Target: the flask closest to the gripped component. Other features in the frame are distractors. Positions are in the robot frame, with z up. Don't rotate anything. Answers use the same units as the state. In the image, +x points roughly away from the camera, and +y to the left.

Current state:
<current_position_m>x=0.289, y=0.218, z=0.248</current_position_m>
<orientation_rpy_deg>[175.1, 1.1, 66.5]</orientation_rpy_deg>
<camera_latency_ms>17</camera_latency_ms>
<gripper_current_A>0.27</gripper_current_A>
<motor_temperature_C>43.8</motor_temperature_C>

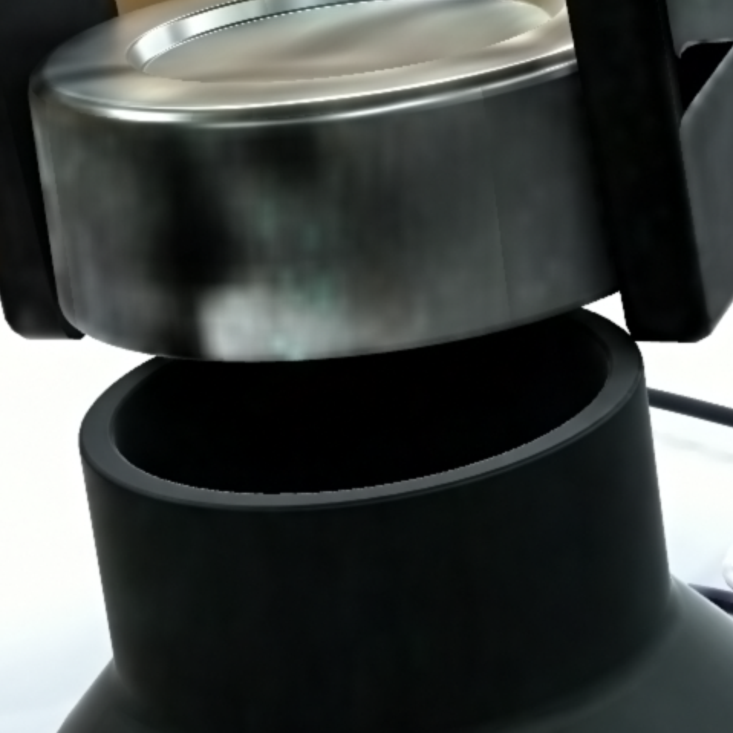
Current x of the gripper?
0.289
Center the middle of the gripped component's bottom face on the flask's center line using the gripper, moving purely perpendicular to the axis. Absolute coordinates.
x=0.271, y=0.220, z=0.248
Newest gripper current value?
0.27 A
